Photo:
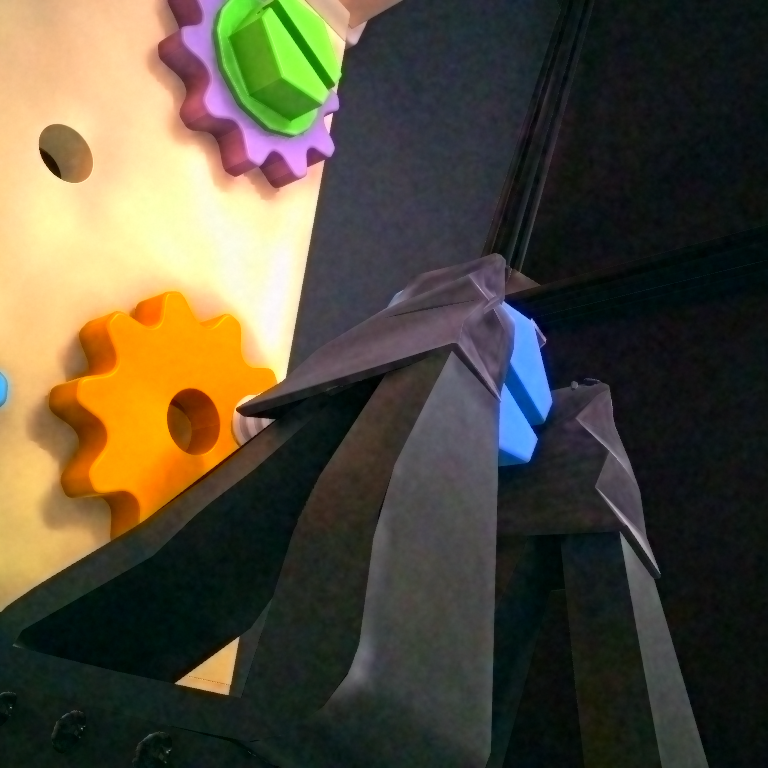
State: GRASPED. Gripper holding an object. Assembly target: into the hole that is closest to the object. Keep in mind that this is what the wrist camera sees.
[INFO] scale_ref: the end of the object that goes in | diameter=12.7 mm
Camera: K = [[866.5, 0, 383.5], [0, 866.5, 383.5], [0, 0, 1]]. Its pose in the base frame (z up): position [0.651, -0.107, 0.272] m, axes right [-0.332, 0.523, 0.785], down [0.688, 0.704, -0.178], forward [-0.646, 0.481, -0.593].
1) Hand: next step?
Move the object 2.6 mm up in the image and 2.7 mm toward the camera. Then push it straight in.

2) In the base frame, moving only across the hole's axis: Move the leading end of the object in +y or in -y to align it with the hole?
-y

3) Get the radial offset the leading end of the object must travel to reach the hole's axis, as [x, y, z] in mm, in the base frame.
[0.6, -3.7, 0.0]

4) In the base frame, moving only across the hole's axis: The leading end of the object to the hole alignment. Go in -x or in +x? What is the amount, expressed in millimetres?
+x, 0.6 mm

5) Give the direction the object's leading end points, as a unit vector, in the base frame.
[-0.03, 0.01, -1.00]

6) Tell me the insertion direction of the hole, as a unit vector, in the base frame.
[0.00, 0.00, -1.00]

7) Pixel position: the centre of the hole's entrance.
(194, 421)

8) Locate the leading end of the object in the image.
(248, 422)

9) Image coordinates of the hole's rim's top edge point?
(187, 388)

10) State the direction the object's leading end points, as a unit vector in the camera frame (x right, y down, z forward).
[-0.77, 0.16, 0.62]

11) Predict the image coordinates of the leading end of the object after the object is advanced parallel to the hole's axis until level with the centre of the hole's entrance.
(207, 432)

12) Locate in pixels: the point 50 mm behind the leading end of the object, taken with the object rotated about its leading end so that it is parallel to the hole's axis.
(463, 376)
